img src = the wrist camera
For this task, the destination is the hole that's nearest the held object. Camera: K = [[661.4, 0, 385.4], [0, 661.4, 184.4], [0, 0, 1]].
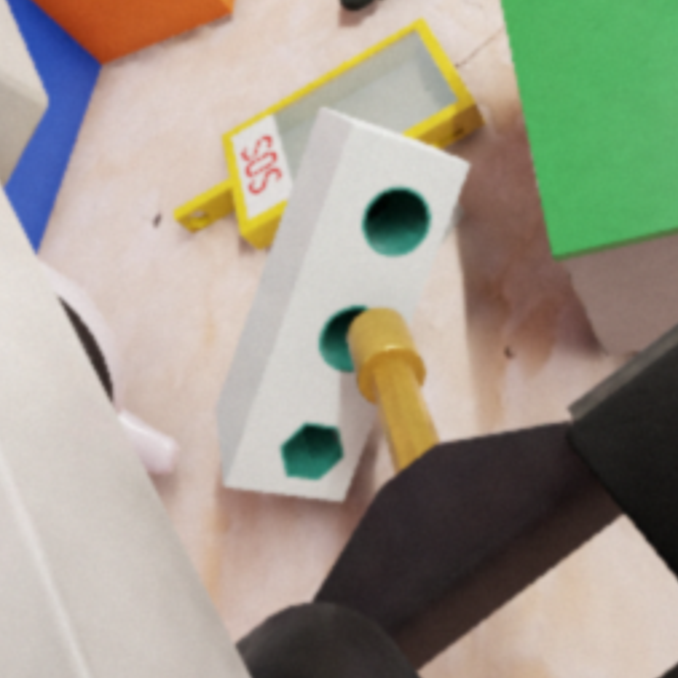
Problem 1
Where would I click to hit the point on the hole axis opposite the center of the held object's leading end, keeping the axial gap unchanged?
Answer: (366, 360)
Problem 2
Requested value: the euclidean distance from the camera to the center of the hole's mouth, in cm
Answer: 20.0 cm
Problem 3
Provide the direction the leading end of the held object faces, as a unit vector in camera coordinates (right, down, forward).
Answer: [-0.18, -0.30, 0.94]
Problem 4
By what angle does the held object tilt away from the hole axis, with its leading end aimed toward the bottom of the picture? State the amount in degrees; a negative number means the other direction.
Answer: -4.6
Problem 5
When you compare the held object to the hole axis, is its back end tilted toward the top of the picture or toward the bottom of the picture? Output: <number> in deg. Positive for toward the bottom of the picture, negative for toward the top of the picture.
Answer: 4.6
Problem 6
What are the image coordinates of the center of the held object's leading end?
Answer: (377, 331)
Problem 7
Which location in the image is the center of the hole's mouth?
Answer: (353, 339)
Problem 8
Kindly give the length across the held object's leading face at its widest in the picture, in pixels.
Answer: 60 px
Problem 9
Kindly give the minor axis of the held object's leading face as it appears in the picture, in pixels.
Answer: 52 px
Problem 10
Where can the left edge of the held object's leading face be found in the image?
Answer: (347, 333)
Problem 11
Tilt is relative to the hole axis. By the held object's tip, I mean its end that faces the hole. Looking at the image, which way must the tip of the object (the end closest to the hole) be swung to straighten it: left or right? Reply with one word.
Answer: left
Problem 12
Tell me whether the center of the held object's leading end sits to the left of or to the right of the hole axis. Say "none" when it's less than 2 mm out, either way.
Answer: right
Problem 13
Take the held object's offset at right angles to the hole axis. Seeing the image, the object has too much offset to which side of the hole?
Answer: The right
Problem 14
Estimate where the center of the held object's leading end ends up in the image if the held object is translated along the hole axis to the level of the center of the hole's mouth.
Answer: (363, 312)
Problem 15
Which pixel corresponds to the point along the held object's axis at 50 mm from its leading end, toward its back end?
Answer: (417, 456)
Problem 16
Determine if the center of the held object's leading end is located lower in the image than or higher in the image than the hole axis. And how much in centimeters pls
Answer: higher, 0.8 cm
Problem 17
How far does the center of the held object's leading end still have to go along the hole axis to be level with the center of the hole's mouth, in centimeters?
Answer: 1.4 cm
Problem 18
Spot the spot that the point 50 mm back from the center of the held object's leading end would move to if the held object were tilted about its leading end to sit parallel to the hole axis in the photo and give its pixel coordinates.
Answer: (447, 435)
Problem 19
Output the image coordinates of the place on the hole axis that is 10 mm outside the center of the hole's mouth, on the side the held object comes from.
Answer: (362, 354)
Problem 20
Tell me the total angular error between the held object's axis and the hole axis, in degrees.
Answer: 8.4 deg
